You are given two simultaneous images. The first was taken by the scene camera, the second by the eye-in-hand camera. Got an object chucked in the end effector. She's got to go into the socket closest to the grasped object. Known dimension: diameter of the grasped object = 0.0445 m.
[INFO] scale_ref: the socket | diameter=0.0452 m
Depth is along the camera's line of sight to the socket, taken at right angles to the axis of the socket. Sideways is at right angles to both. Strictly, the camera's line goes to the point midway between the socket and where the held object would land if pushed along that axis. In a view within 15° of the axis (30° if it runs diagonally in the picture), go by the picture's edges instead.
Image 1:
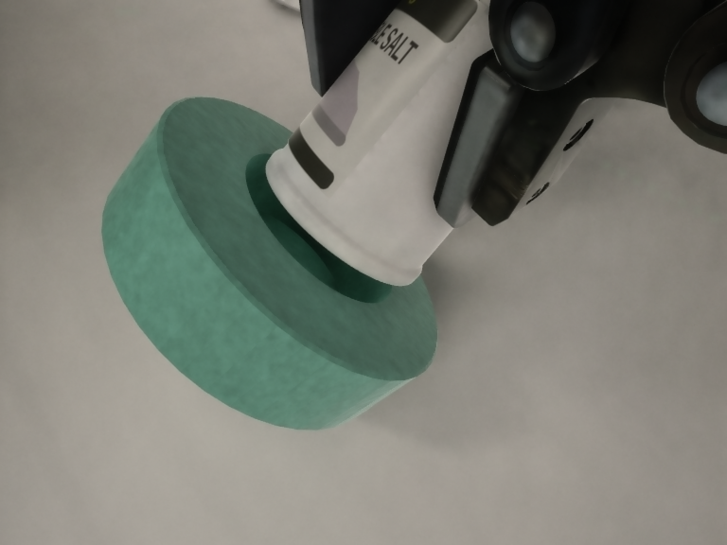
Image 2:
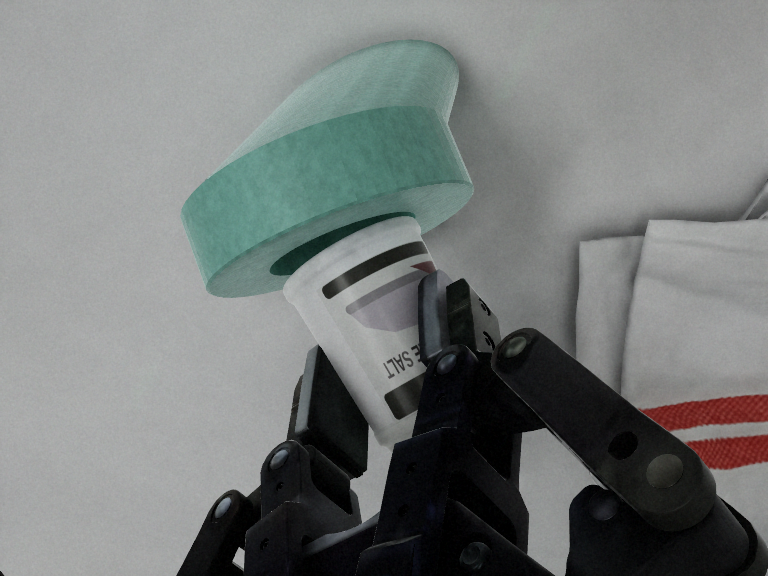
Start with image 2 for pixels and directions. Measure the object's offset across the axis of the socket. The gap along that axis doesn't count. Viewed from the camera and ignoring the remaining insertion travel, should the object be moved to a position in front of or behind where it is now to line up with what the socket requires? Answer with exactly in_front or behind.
in_front
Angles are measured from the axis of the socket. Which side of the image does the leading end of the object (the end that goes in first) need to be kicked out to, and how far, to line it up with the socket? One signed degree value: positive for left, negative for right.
-7°
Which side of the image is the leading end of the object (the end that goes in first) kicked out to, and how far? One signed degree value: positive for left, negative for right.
7°
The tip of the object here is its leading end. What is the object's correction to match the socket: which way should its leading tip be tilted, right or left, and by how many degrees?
Right, 7 degrees
